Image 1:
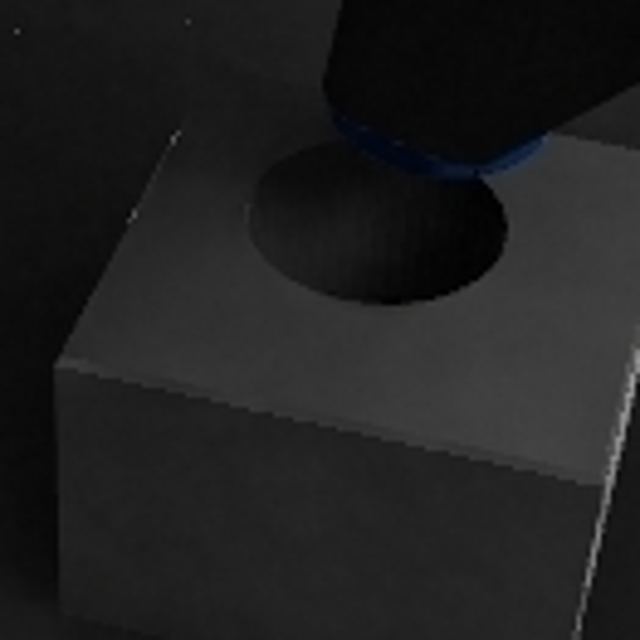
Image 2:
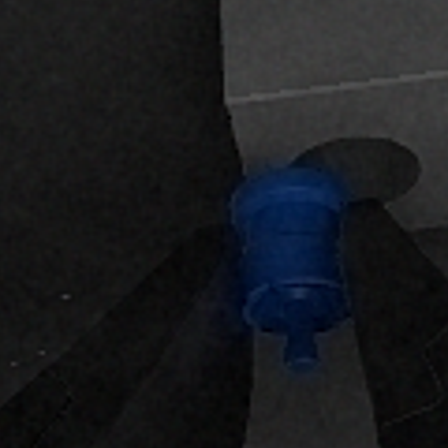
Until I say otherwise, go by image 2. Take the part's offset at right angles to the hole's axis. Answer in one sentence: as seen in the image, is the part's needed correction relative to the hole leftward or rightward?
Its needed correction is rightward.
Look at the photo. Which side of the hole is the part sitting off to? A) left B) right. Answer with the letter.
A
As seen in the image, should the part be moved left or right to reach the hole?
Right
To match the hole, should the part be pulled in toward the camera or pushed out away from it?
Pushed out
